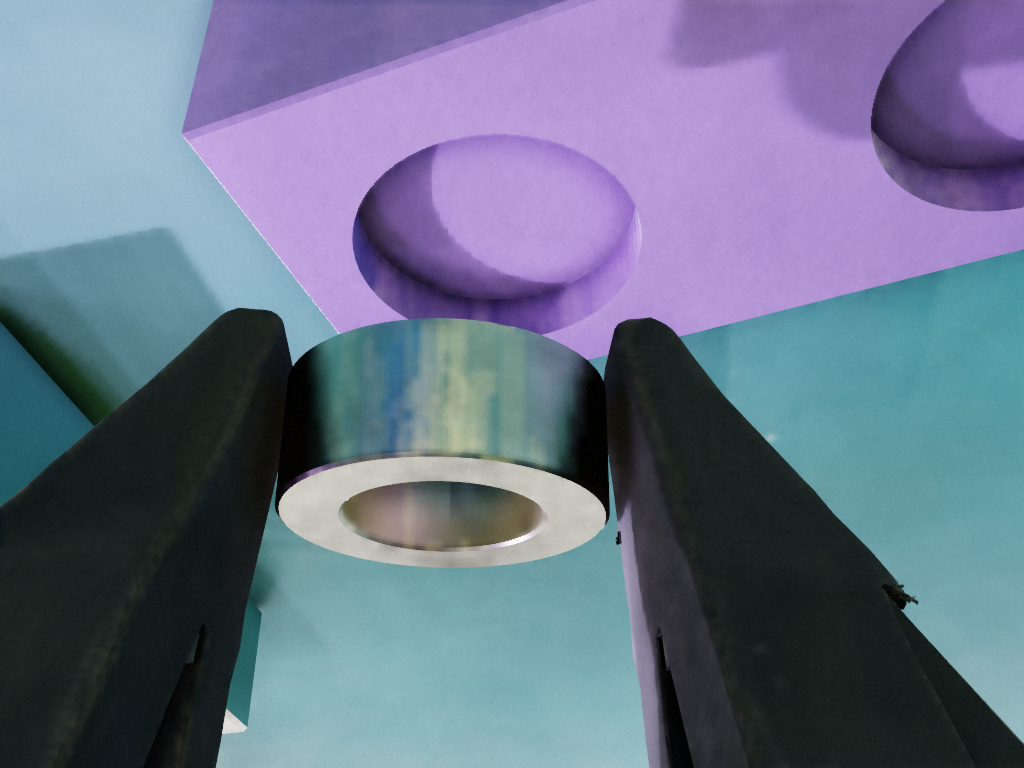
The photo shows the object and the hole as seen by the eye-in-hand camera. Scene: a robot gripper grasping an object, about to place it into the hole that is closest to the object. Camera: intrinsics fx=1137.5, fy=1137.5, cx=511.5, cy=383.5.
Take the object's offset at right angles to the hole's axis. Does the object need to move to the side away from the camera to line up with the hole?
Yes
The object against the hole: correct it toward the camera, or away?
away
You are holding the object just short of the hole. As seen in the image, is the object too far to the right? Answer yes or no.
No
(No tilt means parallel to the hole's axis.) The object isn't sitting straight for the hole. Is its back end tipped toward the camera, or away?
Away
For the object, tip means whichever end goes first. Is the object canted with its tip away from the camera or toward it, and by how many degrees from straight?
Tip toward the camera, 12°
